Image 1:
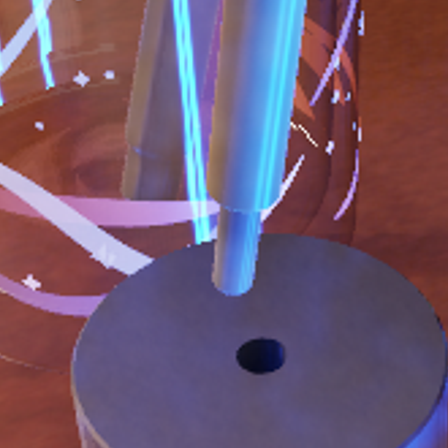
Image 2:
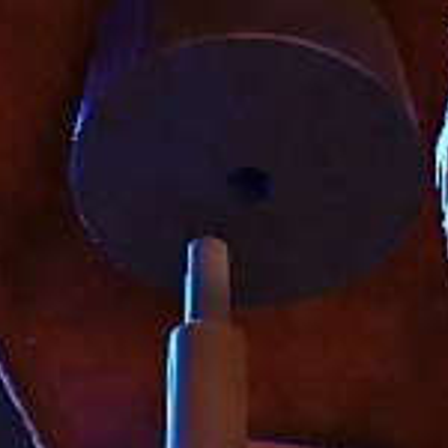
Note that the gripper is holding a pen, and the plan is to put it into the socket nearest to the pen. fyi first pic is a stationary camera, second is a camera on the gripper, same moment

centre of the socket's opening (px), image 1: [261, 355]
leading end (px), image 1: [232, 283]
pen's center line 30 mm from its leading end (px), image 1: [255, 80]
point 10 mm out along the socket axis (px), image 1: [257, 301]
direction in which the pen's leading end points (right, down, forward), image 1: [-0.20, 0.73, 0.65]
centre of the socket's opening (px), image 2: [248, 186]
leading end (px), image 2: [208, 247]
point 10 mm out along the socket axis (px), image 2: [249, 229]
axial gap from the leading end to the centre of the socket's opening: 1.9 cm
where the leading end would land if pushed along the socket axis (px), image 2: [210, 160]
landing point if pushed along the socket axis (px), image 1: [241, 391]
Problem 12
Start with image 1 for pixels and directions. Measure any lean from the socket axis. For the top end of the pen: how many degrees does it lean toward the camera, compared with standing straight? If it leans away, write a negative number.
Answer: -2.9°
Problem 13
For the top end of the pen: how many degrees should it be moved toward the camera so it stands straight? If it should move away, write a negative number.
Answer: +2.9°
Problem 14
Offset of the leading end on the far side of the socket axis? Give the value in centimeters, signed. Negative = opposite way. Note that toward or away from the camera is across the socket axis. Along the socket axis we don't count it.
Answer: -0.6
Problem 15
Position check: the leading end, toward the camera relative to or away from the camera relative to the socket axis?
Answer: toward
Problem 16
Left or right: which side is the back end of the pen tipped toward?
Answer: Right
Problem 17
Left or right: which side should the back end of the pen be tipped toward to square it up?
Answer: Left
